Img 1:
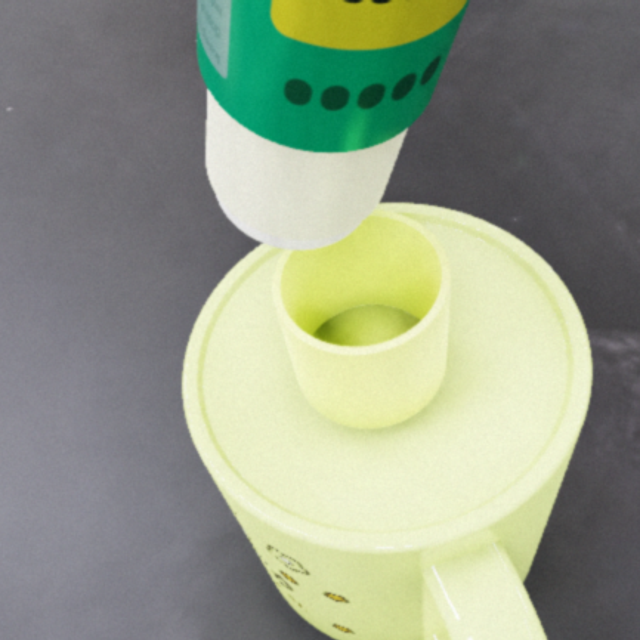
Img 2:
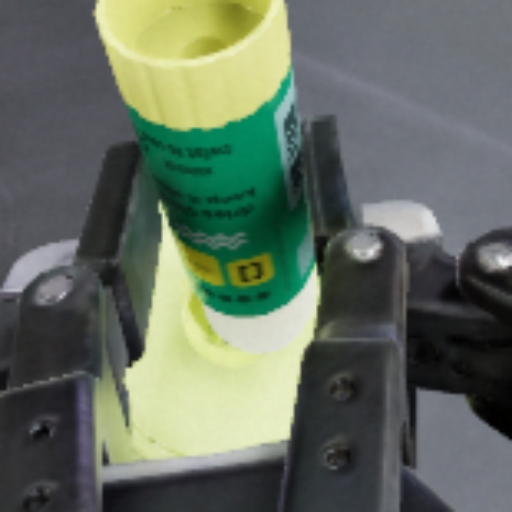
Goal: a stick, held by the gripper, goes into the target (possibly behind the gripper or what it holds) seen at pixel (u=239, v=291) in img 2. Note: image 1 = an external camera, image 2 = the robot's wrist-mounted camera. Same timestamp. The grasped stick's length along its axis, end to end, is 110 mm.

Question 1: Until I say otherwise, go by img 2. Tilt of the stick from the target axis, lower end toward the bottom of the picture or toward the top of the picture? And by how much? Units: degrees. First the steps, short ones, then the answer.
Lower end at (262, 304)
50 mm back along its center line: (236, 195)
If it were straight, that would be at (277, 250)
The difference has a component of 56.2 px toward the top of the picture
At about 4.84 px/mm, that's 56.2 / 4.84 = 11.6 mm
Its rear end leans asin(11.6 / 50) = 13° that way, so its lower end points toward the bottom of the picture
=> 13° down
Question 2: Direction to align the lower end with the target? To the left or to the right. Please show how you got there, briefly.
Lower end at (262, 304), target at (239, 291)
Gap along the axis ≈ 20.1 mm
Pushed straight in, it lands at (257, 321)
Its miss has a component of 20.2 px to the right
Scale that way ≈ 3.74 px/mm
Offset = 20.2 / 3.74 = 5.4 mm
=> Left
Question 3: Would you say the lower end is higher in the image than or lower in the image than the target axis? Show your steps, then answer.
Lower end at (262, 304), target at (239, 291)
Gap along the axis ≈ 20.1 mm
Pushed straight in, it lands at (257, 321)
Its miss has a component of 29.6 px toward the bottom of the picture
Scale that way ≈ 3.86 px/mm
Offset = 29.6 / 3.86 = 7.7 mm
=> Lower
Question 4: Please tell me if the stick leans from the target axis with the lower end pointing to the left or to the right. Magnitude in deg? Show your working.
Lower end at (262, 304)
50 mm back along its center line: (236, 195)
If it were straight, that would be at (277, 250)
The difference has a component of 42.7 px to the left
At about 4.92 px/mm, that's 42.7 / 4.92 = 8.7 mm
Its rear end leans asin(8.7 / 50) = 10° that way, so its lower end points to the right
=> 10° right
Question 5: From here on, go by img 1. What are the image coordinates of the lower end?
(293, 183)
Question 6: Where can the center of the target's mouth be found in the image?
(359, 278)
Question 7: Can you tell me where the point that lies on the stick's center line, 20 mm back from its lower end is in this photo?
(312, 84)
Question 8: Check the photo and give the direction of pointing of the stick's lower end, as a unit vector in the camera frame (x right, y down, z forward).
[-0.08, 0.34, 0.94]
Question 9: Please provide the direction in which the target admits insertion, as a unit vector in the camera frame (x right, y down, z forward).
[0.19, 0.44, 0.88]
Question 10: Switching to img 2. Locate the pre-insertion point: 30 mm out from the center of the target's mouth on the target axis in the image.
(243, 262)
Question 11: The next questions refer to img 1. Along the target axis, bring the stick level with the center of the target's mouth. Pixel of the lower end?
(310, 265)
